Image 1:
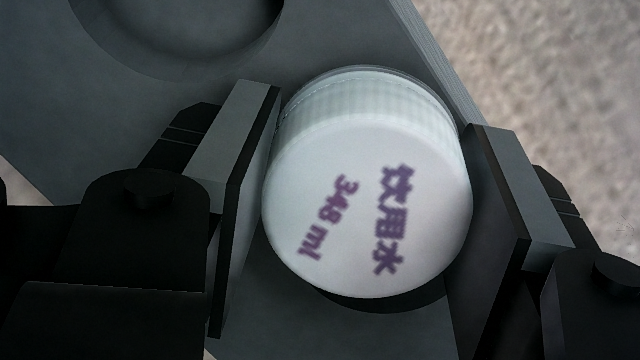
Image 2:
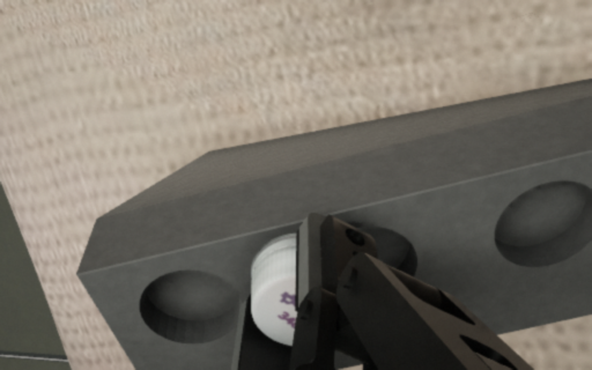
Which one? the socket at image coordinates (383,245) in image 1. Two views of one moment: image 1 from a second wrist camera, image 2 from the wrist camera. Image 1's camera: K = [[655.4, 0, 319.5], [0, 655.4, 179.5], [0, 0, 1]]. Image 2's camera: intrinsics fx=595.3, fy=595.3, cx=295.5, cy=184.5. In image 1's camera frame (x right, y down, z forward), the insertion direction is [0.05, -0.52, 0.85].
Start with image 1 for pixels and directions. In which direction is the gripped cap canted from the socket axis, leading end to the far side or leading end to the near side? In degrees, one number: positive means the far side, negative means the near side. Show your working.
If it were straight, the gripped cap would be seen about 29° from end-on
It's seen about 26° from end-on
Its back end leans 29 - 26 = 3° to the near side, so its leading end points to the far side
Answer: +3

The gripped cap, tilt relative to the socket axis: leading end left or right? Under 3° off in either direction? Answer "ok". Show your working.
Leading end at (364, 155)
10 mm back along its center line: (363, 183)
If it were straight, that would be at (364, 187)
The difference has a component of 1.2 px left
At about 6.56 px/mm, that's 1.2 / 6.56 = 0.2 mm
Its back end leans asin(0.2 / 10) = 1° that way, so its leading end points right
Answer: ok

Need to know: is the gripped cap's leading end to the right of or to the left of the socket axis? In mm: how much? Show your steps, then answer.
Leading end at (364, 155), socket at (383, 245)
Gap along the axis ≈ 3.9 mm
Pushed straight in, it lands at (364, 144)
Its miss has a component of 16.0 px left
Scale that way ≈ 5.59 px/mm
Offset = 16.0 / 5.59 = 2.9 mm
Answer: 2.9 mm left

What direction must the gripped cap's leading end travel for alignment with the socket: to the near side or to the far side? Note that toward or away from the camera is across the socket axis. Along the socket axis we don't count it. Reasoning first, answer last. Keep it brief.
Image 1: leading end at (364, 155), socket at (383, 245)
Image 2: leading end at (300, 271), socket at (365, 268)
Let g be the gap along the axis, d the offset away from image 1's camera, and s the offset to the right in image 1
s ≈ -2.9 mm
In image 1 it looks -15.0 mm out along the axis: 0.61 g + 0.8 d + 0.02 s = -15.0
In image 2 it looks -20.3 mm across the axis (right is positive): 0.87 d + 0.5 s = -20.3
Solving: g = 3.9 mm, d = -21.7 mm
Answer: far side
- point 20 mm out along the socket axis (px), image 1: (388, 320)
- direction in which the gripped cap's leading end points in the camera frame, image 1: [0.07, -0.47, 0.88]
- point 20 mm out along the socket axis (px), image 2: (375, 312)
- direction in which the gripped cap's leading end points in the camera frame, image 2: [0.01, -0.55, 0.84]
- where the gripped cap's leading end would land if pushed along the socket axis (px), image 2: (299, 263)
